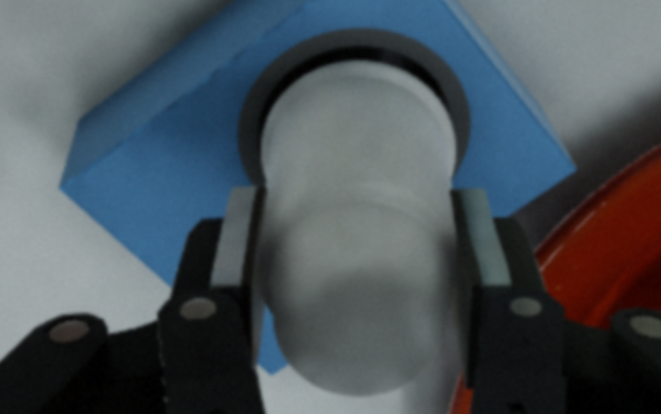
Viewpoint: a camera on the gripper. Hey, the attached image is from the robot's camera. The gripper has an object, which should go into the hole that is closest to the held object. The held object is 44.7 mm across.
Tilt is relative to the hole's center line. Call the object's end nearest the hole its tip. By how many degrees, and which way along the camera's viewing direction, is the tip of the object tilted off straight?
6.1° away from the camera

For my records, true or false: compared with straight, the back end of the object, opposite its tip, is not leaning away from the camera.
True

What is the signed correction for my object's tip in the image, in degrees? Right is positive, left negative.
-4.9°

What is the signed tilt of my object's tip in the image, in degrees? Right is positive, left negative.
4.9°

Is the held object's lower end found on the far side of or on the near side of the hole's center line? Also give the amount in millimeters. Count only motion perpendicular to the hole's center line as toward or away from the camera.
1 mm to the far side
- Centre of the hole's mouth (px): x=355, y=134
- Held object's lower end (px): x=358, y=148
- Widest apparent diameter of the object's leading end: 193 px
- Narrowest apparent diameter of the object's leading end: 173 px
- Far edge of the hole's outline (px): x=372, y=214
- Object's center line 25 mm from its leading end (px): x=359, y=201
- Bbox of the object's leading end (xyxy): [262, 58, 454, 232]
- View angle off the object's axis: 25.8°
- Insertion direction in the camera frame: [-0.12, -0.43, 0.90]
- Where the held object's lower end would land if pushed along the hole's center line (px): x=356, y=137
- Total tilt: 7.8°
